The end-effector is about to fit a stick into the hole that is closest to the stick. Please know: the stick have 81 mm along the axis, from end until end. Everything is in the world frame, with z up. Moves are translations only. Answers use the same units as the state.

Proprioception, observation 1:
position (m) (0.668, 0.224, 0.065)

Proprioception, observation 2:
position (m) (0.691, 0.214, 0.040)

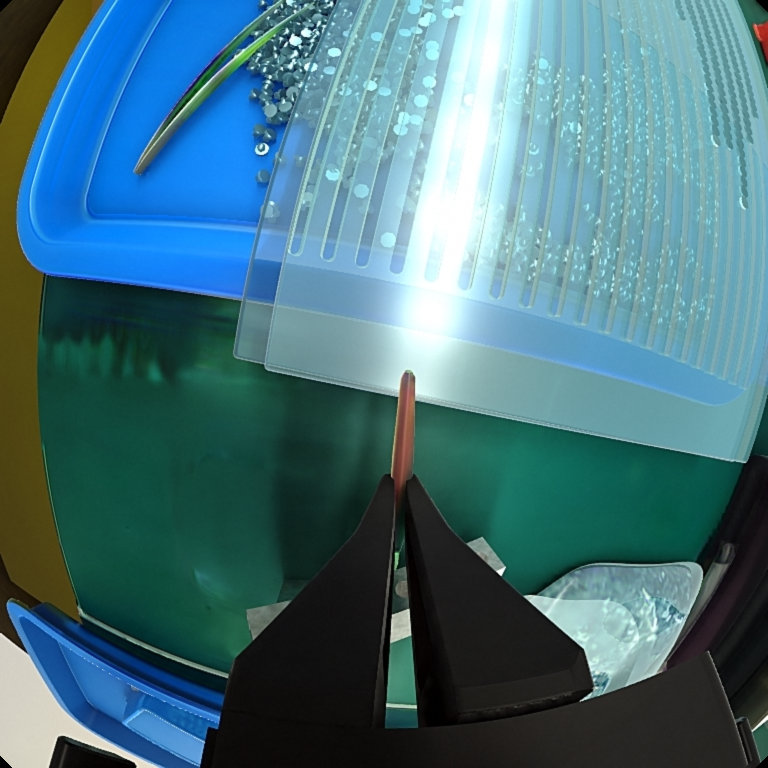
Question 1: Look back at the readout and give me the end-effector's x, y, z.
(0.691, 0.214, 0.040)
